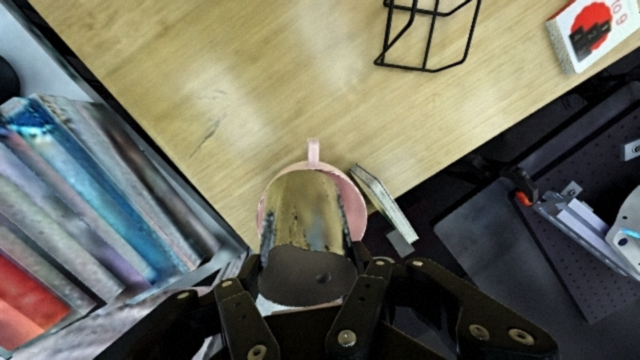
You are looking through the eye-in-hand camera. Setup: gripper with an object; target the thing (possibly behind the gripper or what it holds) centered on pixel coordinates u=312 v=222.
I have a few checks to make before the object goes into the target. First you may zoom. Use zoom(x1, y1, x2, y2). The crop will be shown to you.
zoom(140, 60, 390, 310)
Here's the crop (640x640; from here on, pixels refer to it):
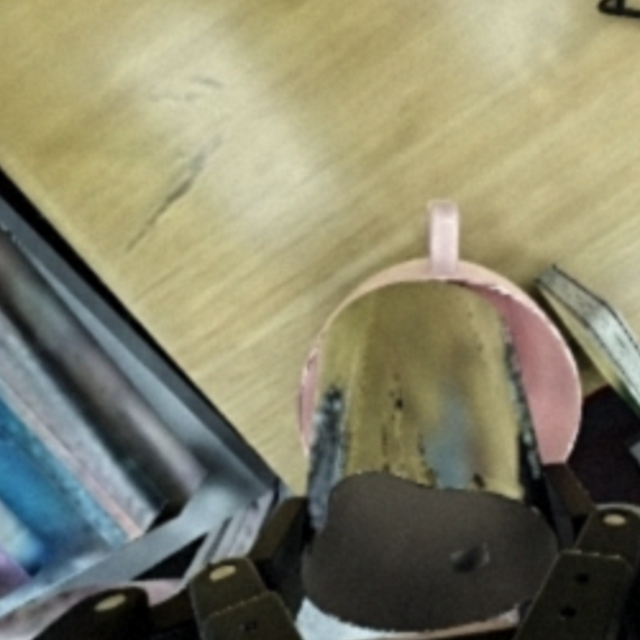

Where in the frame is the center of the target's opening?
(442, 415)

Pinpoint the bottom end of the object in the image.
(419, 363)

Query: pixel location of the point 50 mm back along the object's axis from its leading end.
(426, 466)

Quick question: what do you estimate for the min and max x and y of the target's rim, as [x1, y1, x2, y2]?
[300, 280, 577, 531]

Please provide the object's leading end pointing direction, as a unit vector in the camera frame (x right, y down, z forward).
[-0.11, -0.56, 0.82]

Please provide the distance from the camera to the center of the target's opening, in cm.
23.2 cm

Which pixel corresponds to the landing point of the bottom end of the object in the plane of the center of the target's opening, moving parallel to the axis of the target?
(419, 350)

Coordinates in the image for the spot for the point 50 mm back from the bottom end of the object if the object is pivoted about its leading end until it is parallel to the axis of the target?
(421, 424)

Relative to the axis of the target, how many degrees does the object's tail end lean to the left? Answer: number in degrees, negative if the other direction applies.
-1

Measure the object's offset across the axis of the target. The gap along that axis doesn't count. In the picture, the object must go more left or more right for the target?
More right

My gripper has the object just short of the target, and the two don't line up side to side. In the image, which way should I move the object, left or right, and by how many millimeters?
Right, 7.9 mm

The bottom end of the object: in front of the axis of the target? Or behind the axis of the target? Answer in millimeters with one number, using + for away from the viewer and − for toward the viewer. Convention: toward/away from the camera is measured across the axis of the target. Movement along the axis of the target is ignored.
-31.4

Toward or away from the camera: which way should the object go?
Away from the camera

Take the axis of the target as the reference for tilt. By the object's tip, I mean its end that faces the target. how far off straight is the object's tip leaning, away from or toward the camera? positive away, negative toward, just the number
-19°

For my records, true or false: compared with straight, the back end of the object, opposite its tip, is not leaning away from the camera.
False
